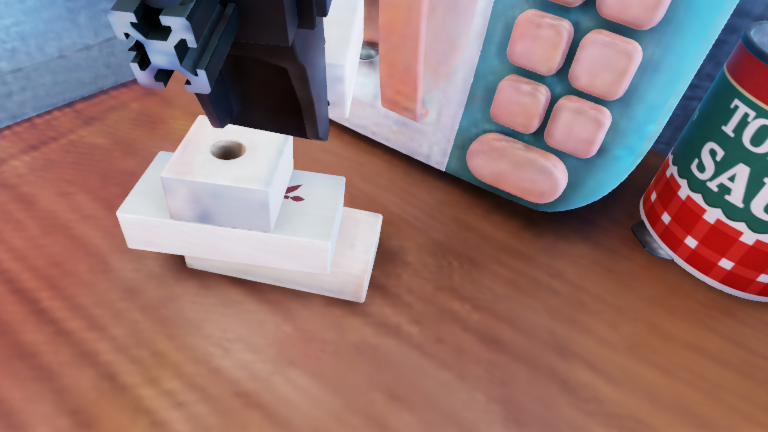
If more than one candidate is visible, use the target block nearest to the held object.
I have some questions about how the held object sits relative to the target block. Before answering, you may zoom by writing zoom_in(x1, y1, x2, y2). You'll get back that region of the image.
zoom_in(50, 0, 440, 390)
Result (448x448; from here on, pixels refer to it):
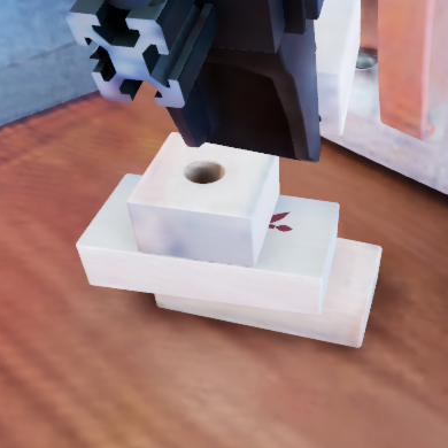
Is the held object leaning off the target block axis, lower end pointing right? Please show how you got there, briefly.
Lower end at x=283, y=80
10 mm back along its center line: x=278, y=39
If it were straight, that would be at x=283, y=33
The difference has a component of 5.9 px left
At about 5.06 px/mm, that's 5.9 / 5.06 = 1.2 mm
Its top leans asin(1.2 / 10) = 7° that way, so its lower end points right
Answer: Yes
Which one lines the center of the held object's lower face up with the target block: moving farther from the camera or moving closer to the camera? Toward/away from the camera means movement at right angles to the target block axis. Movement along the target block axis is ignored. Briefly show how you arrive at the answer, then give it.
Lower end at x=283, y=80, target block at x=208, y=171
Gap along the axis ≈ 27.1 mm
Pushed straight on, it lands at x=284, y=182
Its miss has a component of 12.7 px closer to the camera
Scale that way ≈ 2.43 px/mm
Offset = 12.7 / 2.43 = 5.2 mm
Answer: Farther
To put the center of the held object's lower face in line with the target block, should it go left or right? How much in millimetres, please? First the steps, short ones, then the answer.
Lower end at x=283, y=80, target block at x=208, y=171
Gap along the axis ≈ 27.1 mm
Pushed straight on, it lands at x=284, y=182
Its miss has a component of 74.7 px right
Scale that way ≈ 4.17 px/mm
Offset = 74.7 / 4.17 = 17.9 mm
Answer: Left, 17.9 mm
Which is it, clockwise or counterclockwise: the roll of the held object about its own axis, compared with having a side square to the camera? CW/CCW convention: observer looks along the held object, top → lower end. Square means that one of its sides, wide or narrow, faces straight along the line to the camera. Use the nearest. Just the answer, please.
Clockwise
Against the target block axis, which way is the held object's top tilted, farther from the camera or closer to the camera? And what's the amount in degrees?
Closer, 11°
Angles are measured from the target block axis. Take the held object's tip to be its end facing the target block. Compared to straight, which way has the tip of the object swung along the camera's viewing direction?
Away from the camera
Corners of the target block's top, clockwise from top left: x=170, y=130, x=279, y=145, x=252, y=218, x=124, y=201
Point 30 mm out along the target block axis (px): x=195, y=54
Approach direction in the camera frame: [-0.12, 0.72, 0.68]
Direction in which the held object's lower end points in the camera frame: [-0.04, 0.56, 0.82]
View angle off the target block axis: 54°
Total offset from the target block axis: 18.7 mm
